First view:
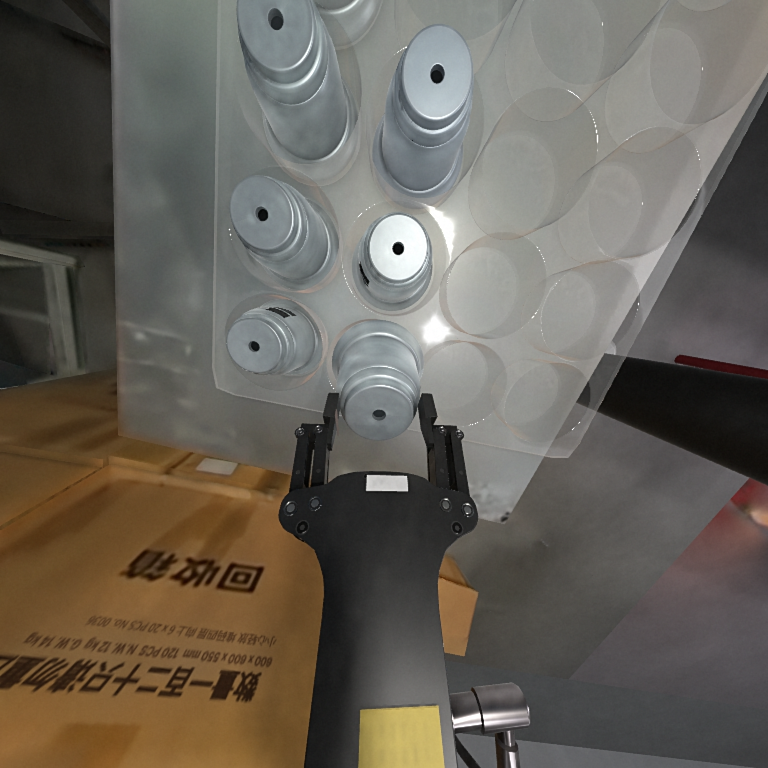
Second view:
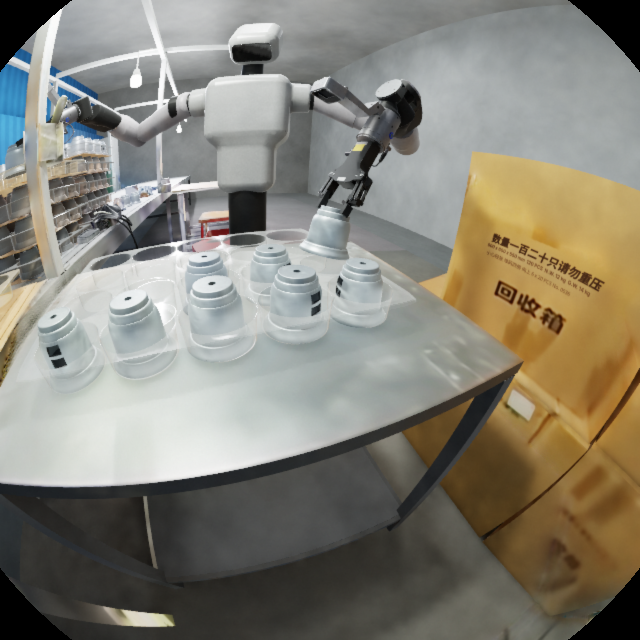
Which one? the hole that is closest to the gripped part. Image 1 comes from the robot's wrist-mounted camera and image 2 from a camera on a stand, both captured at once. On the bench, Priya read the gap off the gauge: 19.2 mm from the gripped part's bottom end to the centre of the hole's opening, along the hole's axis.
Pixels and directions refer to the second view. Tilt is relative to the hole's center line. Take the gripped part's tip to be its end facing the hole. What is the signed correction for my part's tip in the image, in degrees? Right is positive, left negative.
9.5°
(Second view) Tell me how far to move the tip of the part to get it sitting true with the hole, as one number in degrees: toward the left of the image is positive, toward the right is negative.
-9.5°
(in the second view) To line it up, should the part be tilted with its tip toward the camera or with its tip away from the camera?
Tilt it 9.1° with its tip away from the camera.
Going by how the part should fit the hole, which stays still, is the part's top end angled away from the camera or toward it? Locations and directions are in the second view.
The top end is angled 9.1 degrees away from the camera.
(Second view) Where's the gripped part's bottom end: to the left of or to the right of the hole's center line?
left
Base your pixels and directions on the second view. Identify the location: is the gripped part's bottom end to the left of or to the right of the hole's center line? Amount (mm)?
8.4 mm left
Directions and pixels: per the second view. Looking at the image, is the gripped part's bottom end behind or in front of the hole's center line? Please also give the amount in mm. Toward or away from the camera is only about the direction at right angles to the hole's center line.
1.3 mm behind
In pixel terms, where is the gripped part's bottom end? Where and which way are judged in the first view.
(378, 365)
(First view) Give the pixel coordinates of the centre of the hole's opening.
(372, 366)
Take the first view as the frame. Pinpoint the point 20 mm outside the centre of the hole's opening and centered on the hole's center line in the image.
(371, 370)
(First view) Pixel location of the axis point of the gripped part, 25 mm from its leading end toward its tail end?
(378, 376)
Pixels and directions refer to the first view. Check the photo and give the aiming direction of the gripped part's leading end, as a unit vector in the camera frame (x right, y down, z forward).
[-0.03, -0.50, 0.87]
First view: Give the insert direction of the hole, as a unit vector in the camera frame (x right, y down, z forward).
[-0.02, -0.29, 0.96]
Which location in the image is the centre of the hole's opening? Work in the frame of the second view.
(328, 263)
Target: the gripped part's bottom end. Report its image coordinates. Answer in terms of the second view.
(324, 252)
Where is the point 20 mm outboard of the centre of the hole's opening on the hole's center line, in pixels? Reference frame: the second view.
(328, 253)
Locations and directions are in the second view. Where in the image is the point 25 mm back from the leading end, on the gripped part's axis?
(327, 239)
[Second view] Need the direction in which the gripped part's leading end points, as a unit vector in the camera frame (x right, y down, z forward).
[-0.23, 0.90, 0.38]
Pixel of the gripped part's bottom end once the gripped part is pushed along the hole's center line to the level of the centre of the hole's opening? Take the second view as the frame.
(323, 262)
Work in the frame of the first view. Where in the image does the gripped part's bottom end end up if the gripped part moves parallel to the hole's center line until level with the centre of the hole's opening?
(378, 361)
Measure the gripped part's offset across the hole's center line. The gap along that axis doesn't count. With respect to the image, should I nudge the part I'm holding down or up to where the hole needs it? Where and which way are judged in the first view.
down
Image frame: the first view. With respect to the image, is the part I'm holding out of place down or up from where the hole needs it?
up
